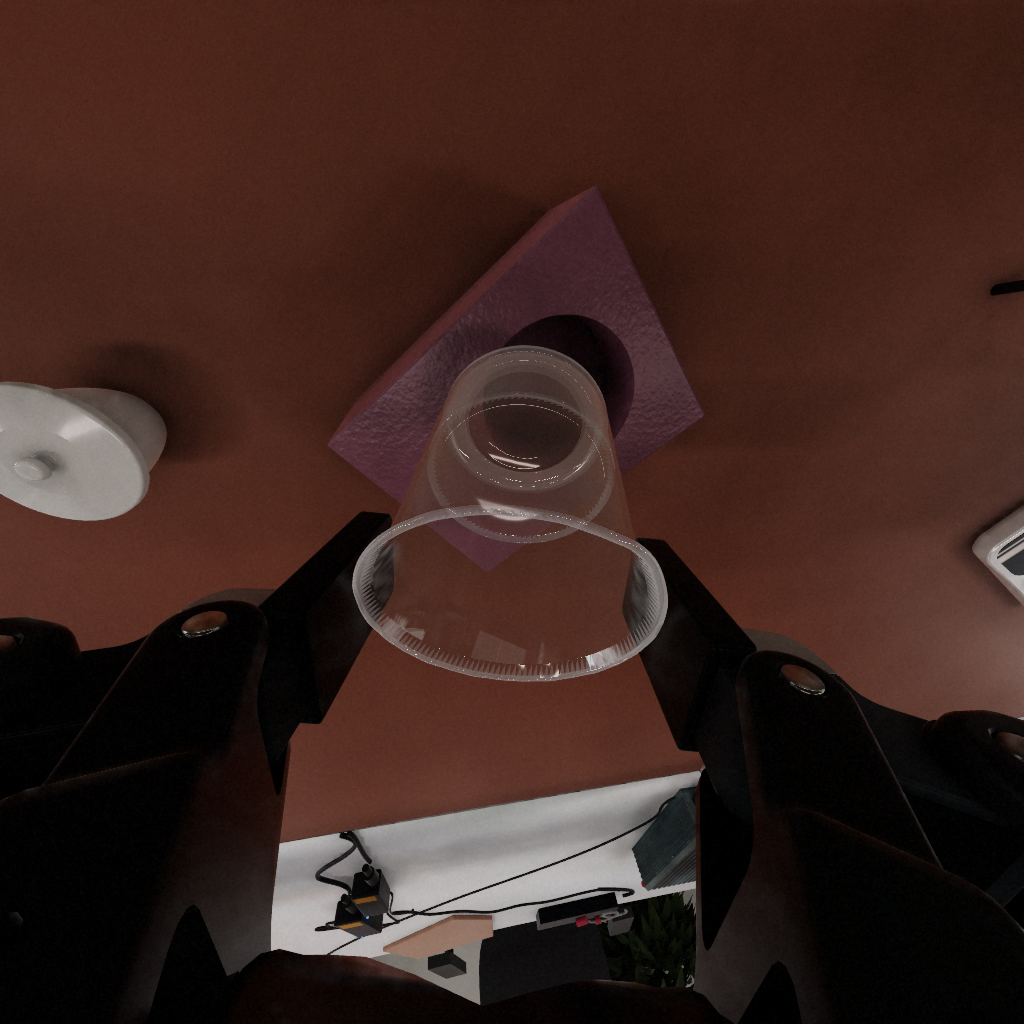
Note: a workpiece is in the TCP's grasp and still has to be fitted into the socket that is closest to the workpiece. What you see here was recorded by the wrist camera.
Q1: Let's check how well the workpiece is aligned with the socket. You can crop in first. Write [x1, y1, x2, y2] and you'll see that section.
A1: [300, 210, 870, 780]
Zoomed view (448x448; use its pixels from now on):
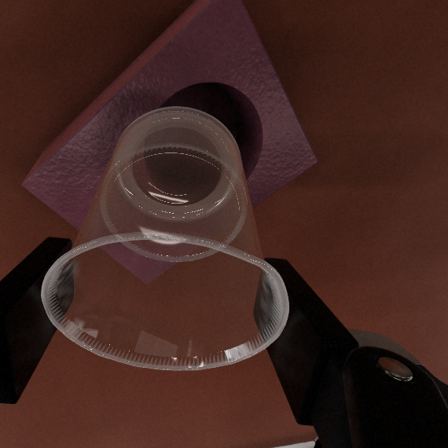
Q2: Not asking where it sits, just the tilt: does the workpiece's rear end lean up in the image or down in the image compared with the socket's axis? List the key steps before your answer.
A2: Leading end at [176, 168]
50 mm back along its center line: [168, 256]
If it were straight, that would be at [209, 231]
The difference has a component of 25.6 px down in the image
At about 2.85 px/mm, that's 25.6 / 2.85 = 9.0 mm
Its rear end leans asin(9.0 / 50) = 10° that way, so its leading end points up in the image
Answer: Down
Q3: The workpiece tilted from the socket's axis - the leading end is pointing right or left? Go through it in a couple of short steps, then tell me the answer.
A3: Leading end at [176, 168]
50 mm back along its center line: [168, 256]
If it were straight, that would be at [209, 231]
The difference has a component of 37.8 px left
At about 3.41 px/mm, that's 37.8 / 3.41 = 11.1 mm
Its rear end leans asin(11.1 / 50) = 13° that way, so its leading end points right
Answer: Right
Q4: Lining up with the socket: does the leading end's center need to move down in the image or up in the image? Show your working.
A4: Leading end at [176, 168], socket at [204, 150]
Gap along the axis ≈ 8.0 mm
Pushed straight in, it lands at [173, 162]
Its miss has a component of 10.2 px down in the image
Scale that way ≈ 2.23 px/mm
Offset = 10.2 / 2.23 = 4.6 mm
Answer: Up
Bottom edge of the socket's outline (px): [200, 204]
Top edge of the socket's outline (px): [209, 81]
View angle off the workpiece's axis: 31°
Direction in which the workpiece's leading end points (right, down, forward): [0.07, -0.69, 0.72]
